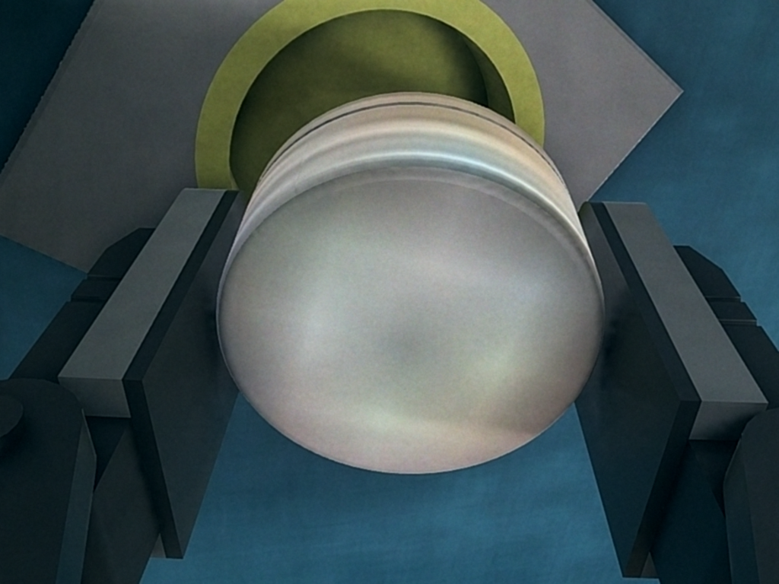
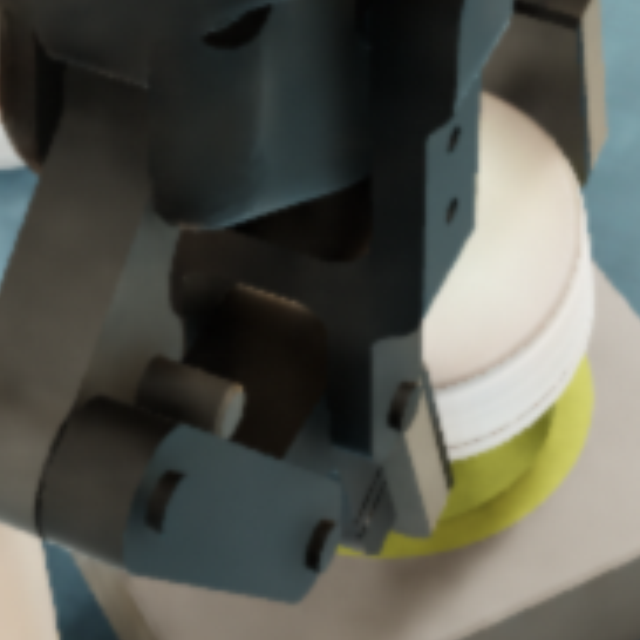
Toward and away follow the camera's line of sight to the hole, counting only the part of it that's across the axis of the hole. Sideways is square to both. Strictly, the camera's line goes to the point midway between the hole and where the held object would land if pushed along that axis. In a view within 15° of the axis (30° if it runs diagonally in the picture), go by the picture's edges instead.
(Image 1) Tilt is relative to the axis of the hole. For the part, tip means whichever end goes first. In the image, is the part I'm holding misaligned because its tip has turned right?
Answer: Yes
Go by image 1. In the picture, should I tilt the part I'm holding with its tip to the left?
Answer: Yes
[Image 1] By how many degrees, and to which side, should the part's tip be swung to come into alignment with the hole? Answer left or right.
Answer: 14 degrees, left
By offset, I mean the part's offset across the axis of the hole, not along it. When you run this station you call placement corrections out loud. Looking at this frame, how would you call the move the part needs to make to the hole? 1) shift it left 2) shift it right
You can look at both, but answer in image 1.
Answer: 2
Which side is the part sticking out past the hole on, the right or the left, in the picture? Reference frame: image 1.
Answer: left
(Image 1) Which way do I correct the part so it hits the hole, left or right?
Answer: right
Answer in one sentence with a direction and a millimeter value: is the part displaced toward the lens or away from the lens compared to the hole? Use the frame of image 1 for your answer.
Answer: It is displaced 3.8 mm away from the lens.
